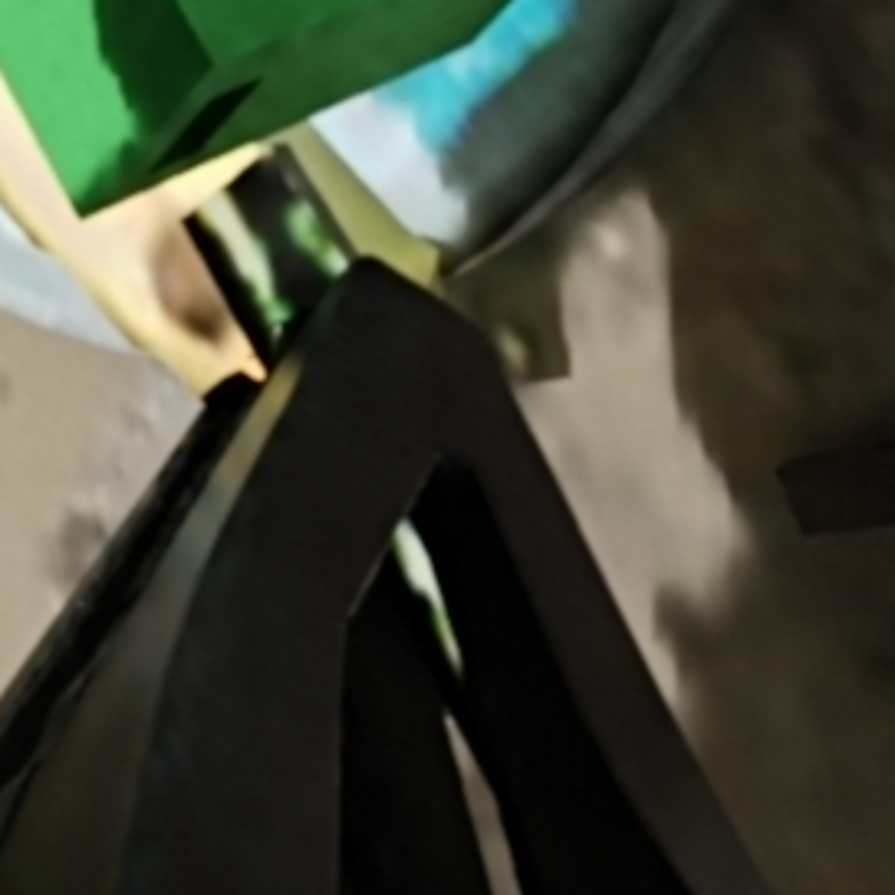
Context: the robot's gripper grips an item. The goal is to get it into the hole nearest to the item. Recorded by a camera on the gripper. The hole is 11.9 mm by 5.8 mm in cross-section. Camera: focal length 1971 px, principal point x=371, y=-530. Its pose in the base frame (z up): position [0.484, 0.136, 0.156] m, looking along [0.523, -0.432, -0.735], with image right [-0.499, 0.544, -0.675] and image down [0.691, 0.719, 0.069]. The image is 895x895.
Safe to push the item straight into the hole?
Not yet. Roll the item 28° anticlockwise, as seen from its rear end. Then slide it straight in.
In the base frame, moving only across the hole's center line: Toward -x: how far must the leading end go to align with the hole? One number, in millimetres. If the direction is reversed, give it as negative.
1
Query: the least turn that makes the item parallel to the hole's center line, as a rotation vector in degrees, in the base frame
[0, 0, 0]
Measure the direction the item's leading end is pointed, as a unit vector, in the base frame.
[0.00, -1.00, 0.00]
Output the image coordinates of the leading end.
x=233, y=180
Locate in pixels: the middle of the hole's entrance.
x=204, y=126
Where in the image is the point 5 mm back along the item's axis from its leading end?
x=267, y=238
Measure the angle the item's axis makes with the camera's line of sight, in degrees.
79°
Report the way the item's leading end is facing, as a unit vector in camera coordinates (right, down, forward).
[-0.55, -0.72, 0.43]
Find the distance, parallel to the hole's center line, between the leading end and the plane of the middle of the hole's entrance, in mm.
4 mm
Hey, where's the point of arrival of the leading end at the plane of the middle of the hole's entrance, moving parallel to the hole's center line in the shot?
x=203, y=129
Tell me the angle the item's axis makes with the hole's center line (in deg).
0°
